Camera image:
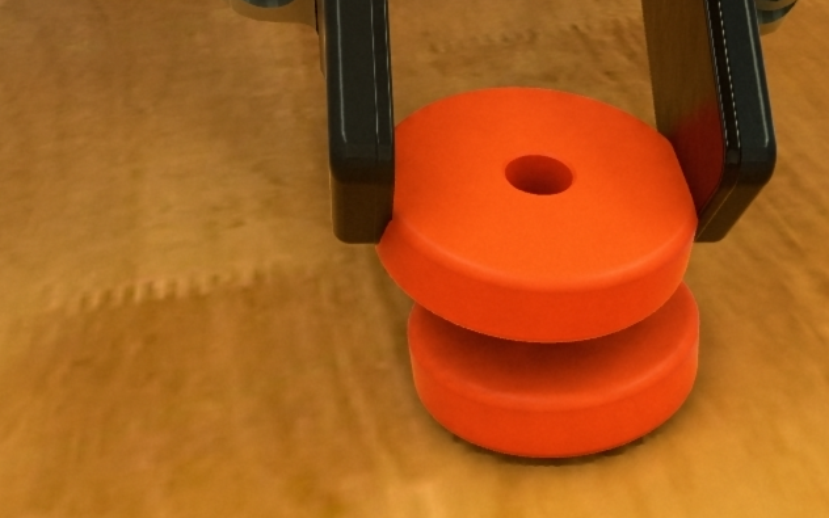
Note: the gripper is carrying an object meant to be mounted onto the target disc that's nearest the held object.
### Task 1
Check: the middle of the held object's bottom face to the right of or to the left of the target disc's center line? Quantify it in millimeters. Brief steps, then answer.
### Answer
Leading end at (531, 238), target disc at (552, 308)
Gap along the axis ≈ 12.5 mm
Pushed straight on, it lands at (536, 323)
Its miss has a component of 16.9 px left
Scale that way ≈ 7.85 px/mm
Offset = 16.9 / 7.85 = 2.2 mm
So: left, 2.2 mm
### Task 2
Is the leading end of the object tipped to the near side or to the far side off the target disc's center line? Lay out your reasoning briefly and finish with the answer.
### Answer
Leading end at (531, 238)
10 mm back along its center line: (539, 169)
If it were straight, that would be at (526, 162)
The difference has a component of 5.6 px to the near side
At about 4.14 px/mm, that's 5.6 / 4.14 = 1.4 mm
Its top leans asin(1.4 / 10) = 8° that way, so its leading end points to the far side
So: far side
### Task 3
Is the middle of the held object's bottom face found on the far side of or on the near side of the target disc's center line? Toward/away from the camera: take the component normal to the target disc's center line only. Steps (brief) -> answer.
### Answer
Leading end at (531, 238), target disc at (552, 308)
Gap along the axis ≈ 12.5 mm
Pushed straight on, it lands at (536, 323)
Its miss has a component of 13.7 px to the near side
Scale that way ≈ 4.52 px/mm
Offset = 13.7 / 4.52 = 3.0 mm
So: near side
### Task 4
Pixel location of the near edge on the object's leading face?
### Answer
(532, 348)
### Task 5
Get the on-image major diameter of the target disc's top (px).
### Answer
292 px
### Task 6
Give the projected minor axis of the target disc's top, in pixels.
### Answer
167 px
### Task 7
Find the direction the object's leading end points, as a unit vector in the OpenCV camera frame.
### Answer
[-0.11, 0.70, 0.71]
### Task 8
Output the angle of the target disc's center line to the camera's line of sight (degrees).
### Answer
55°
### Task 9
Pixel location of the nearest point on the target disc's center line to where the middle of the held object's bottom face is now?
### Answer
(548, 224)
